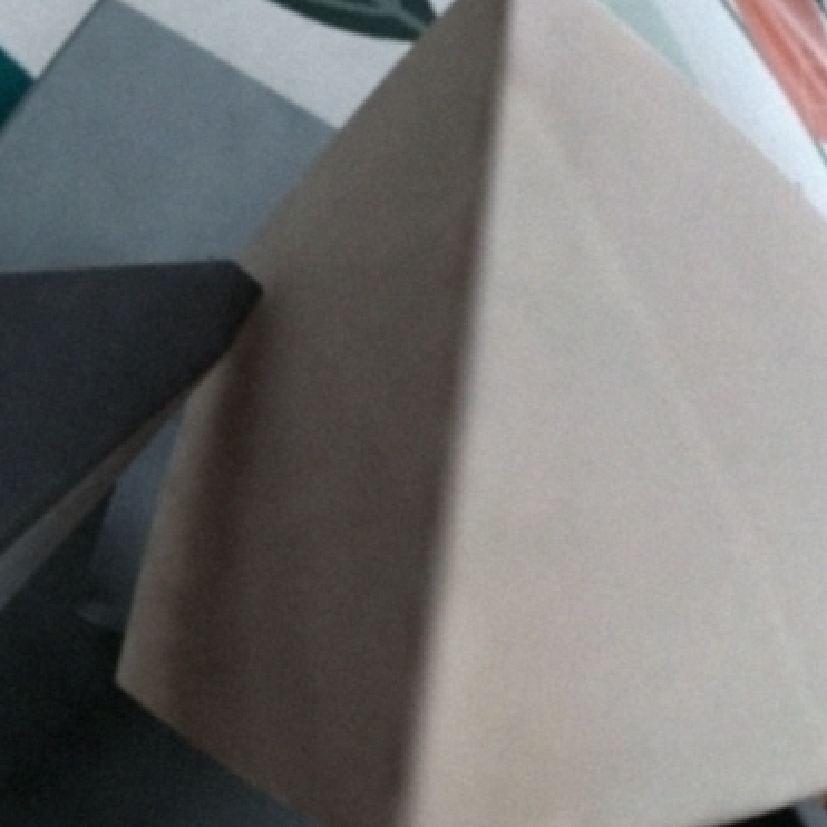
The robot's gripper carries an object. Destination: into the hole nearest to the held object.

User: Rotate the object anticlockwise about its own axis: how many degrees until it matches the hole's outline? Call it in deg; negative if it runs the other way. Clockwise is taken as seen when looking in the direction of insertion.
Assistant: -1
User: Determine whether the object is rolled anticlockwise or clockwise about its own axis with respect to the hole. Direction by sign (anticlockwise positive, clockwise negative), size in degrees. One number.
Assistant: 1
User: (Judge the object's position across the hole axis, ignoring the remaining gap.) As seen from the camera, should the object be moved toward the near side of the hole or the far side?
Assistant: near
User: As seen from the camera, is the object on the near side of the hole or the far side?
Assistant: far
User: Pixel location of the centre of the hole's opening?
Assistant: (307, 496)
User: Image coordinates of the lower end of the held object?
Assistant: (373, 521)
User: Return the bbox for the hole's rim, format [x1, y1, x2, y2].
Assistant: [73, 254, 484, 703]
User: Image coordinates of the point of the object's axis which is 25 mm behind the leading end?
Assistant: (517, 485)
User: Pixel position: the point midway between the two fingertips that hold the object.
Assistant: (447, 508)
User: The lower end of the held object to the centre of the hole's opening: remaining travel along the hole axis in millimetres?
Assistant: 16.7 mm
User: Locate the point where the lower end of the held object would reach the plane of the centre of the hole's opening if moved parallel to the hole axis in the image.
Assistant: (313, 518)
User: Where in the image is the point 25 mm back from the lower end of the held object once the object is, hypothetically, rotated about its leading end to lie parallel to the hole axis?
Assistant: (519, 522)
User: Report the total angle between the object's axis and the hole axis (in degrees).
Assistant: 8°
